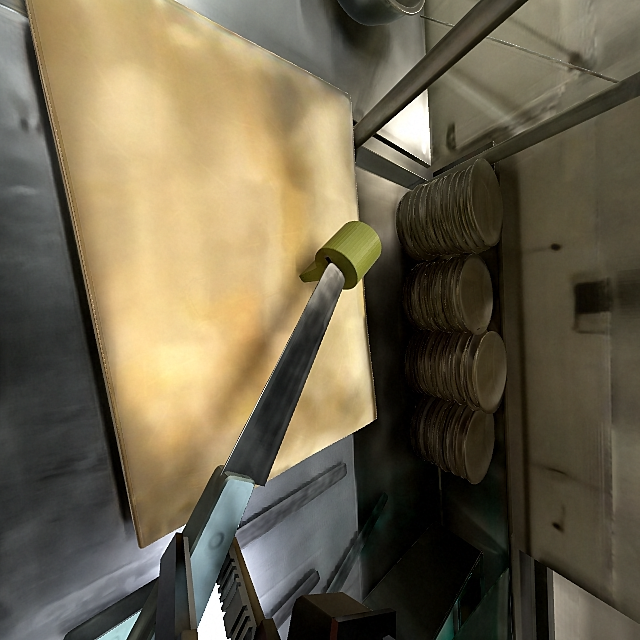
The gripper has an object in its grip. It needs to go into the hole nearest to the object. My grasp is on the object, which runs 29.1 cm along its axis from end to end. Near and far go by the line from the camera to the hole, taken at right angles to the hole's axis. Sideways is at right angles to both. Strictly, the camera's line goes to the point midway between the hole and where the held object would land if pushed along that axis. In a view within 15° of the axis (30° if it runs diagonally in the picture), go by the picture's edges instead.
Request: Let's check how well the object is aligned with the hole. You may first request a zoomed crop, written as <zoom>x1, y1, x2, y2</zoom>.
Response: <zoom>220, 220, 350, 350</zoom>
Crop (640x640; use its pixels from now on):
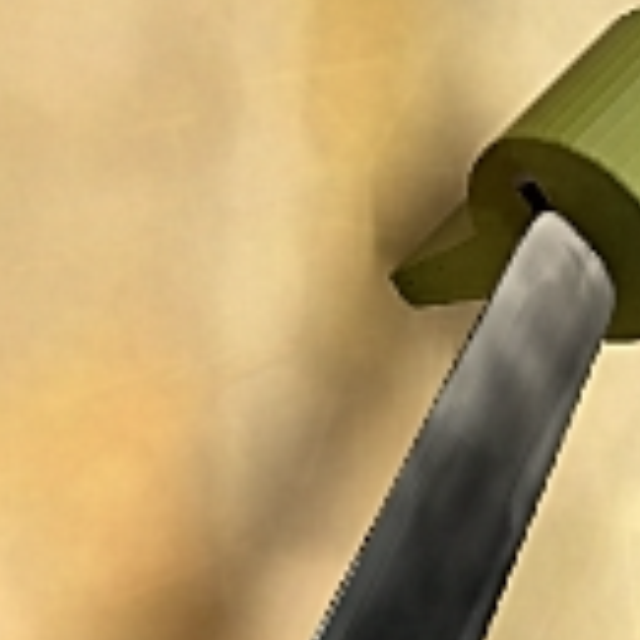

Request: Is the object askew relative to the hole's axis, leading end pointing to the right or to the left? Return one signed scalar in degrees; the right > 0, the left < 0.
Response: -14

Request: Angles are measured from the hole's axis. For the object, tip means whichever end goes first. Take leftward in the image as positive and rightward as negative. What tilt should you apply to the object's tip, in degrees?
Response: -14°

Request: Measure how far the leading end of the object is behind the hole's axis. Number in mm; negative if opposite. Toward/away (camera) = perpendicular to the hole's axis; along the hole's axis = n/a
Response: -8.3

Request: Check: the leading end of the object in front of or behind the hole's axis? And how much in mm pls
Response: In front, 8.3 mm
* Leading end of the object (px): (582, 242)
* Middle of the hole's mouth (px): (568, 247)
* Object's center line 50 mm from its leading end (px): (482, 465)
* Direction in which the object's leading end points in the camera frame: [0.36, -0.83, 0.43]
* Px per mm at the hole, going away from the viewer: 3.2
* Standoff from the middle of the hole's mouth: 3.1 mm
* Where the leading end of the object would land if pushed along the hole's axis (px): (592, 232)
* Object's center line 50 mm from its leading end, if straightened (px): (418, 427)
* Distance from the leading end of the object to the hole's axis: 8.4 mm
